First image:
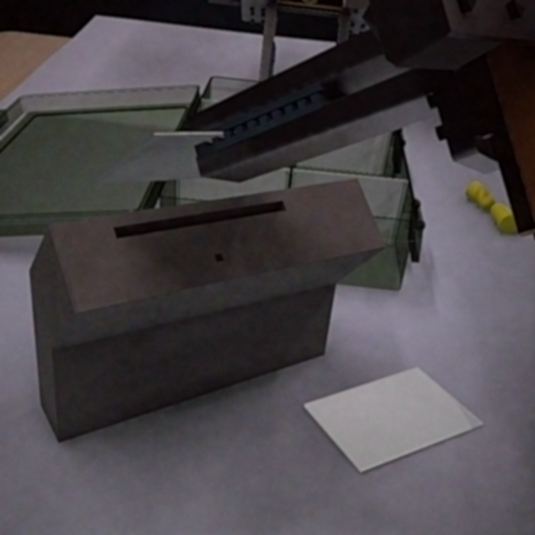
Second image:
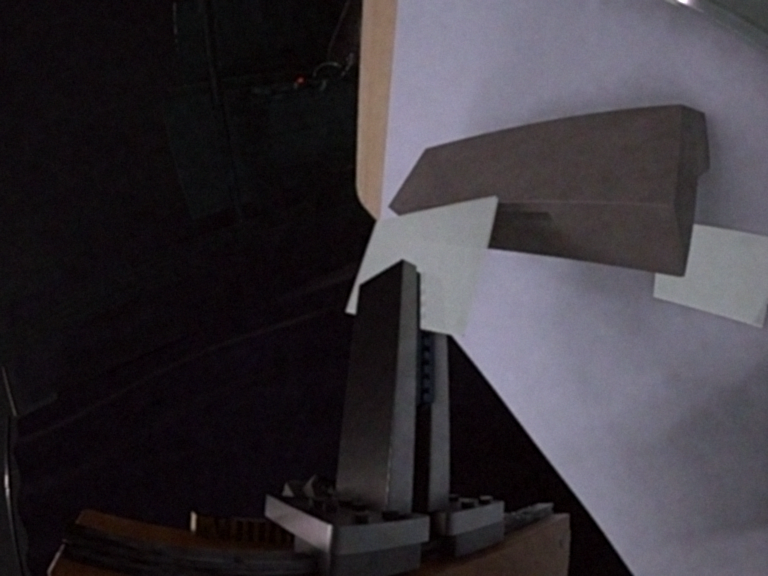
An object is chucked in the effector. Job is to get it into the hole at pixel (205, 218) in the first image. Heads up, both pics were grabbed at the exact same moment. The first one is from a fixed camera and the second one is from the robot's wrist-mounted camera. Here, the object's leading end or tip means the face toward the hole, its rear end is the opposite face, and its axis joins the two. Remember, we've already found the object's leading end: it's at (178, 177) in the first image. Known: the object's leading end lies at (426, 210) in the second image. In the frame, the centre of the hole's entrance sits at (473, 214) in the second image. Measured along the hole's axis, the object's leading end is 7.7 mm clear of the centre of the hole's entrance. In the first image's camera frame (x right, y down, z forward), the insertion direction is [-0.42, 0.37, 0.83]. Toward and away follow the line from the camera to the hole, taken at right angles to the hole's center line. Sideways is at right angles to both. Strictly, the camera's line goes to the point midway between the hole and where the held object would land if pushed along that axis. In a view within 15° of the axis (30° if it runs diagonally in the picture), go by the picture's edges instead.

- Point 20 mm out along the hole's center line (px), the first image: (227, 191)
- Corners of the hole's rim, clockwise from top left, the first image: (112, 227), (282, 200), (286, 210), (116, 239)
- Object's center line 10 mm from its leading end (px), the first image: (194, 167)
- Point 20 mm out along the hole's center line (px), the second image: (448, 261)
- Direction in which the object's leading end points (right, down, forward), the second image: [0.29, -0.94, 0.16]
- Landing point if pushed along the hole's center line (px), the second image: (436, 193)
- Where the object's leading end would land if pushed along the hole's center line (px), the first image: (171, 188)

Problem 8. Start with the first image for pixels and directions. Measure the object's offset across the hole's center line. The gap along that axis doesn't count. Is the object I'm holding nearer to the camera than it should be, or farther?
It's farther than it should be.

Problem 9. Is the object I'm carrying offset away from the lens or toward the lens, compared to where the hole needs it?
It's offset away from the lens.

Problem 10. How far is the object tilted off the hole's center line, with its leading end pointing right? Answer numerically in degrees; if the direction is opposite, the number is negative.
-14

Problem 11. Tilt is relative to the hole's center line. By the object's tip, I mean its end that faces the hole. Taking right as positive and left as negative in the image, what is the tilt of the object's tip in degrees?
-14°

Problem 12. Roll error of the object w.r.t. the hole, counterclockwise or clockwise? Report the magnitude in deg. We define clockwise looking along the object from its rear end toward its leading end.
Clockwise, 1°

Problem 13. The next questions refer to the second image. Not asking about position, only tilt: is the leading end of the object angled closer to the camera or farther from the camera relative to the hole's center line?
Farther

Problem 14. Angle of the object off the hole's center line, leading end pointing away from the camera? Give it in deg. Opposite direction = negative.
2
